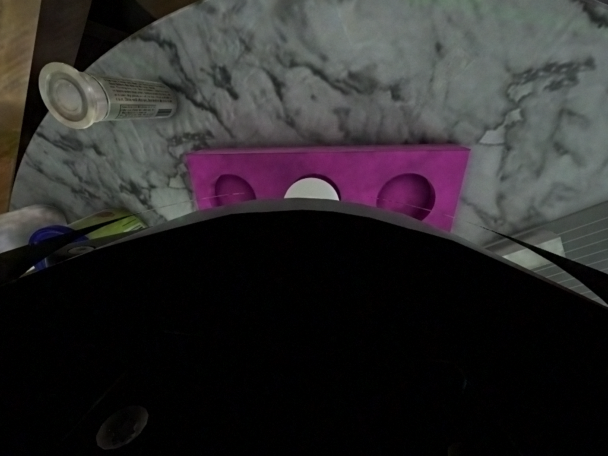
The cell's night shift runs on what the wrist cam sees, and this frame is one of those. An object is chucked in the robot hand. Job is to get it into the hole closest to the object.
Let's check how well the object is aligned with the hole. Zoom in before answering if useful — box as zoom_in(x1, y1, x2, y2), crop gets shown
zoom_in(270, 160, 370, 260)
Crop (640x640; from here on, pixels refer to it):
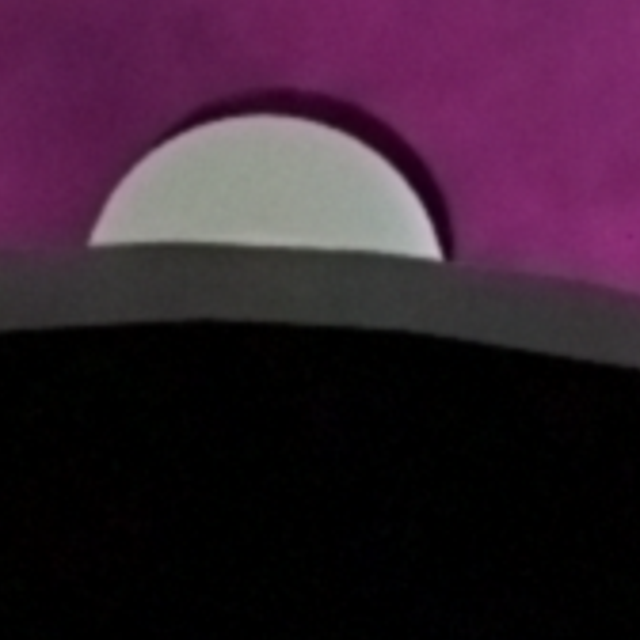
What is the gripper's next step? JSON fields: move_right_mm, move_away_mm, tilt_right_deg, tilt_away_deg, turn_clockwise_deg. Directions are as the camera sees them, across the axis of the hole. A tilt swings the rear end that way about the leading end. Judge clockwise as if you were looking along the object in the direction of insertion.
{"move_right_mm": 0.9, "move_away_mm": 1.7, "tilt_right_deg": -6, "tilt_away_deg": 2, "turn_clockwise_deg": 0}
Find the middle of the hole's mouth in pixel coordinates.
(281, 257)
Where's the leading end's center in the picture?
(263, 289)
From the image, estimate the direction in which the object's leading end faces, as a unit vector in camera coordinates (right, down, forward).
[0.05, -0.44, 0.90]
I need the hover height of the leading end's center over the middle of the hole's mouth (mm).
17
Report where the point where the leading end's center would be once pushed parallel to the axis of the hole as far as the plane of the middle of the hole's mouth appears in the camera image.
(279, 244)
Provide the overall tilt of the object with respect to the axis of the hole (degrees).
6
